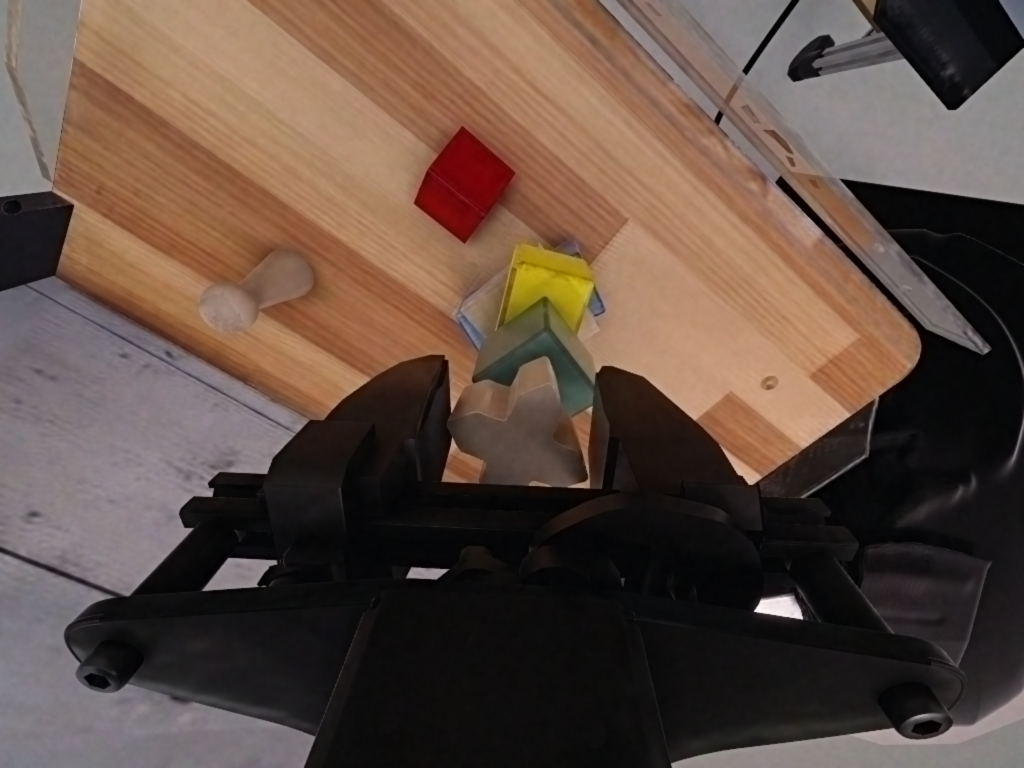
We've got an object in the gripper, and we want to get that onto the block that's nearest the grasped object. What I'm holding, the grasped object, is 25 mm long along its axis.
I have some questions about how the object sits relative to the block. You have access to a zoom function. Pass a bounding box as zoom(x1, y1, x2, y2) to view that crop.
zoom(380, 280, 690, 590)
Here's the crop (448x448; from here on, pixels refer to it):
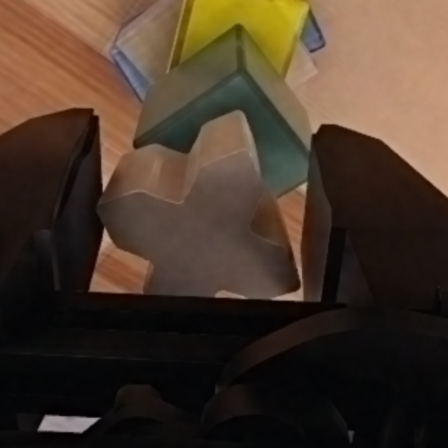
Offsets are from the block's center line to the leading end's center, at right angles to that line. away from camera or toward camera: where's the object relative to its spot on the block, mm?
toward camera, 1.2 mm
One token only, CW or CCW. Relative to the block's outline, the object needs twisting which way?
CCW
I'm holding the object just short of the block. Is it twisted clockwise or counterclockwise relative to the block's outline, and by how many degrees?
Clockwise, 14.9 degrees.
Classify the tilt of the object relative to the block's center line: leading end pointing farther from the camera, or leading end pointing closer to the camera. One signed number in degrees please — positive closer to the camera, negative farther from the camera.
-13.1
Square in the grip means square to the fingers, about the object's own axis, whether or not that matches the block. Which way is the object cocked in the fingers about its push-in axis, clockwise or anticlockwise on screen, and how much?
anticlockwise, 24.0°
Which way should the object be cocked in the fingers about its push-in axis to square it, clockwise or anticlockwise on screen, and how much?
clockwise, 24.0°
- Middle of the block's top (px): [227, 160]
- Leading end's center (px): [204, 190]
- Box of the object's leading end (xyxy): [117, 107, 288, 266]
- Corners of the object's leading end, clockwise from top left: [117, 156], [241, 107], [288, 224], [169, 266]
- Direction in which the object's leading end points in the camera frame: [0.04, -0.29, 0.96]
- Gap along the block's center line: 13.1 mm
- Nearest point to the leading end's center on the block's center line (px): [228, 195]
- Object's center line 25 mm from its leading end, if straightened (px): [200, 279]
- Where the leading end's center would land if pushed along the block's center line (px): [205, 155]
